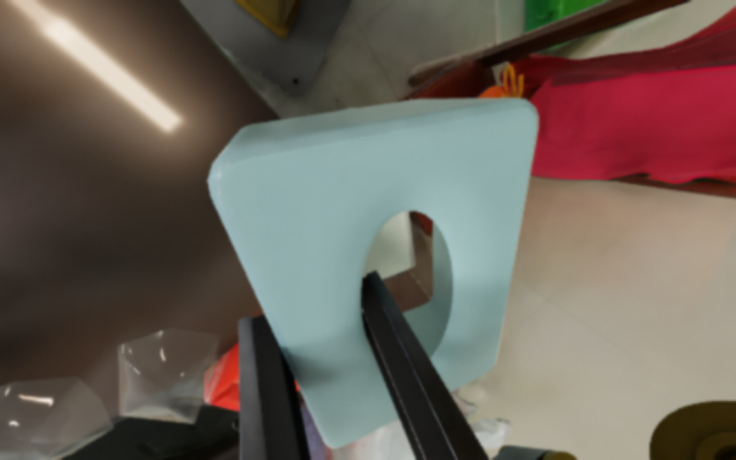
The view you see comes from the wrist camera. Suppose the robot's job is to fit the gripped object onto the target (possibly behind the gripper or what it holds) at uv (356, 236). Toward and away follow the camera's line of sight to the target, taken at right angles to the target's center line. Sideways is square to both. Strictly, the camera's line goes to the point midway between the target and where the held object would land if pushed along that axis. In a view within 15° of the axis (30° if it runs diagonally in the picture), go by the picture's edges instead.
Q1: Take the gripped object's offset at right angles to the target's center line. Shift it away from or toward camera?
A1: Away
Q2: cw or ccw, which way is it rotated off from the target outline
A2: cw
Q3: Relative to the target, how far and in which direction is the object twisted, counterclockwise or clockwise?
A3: It's twisted 4° clockwise.
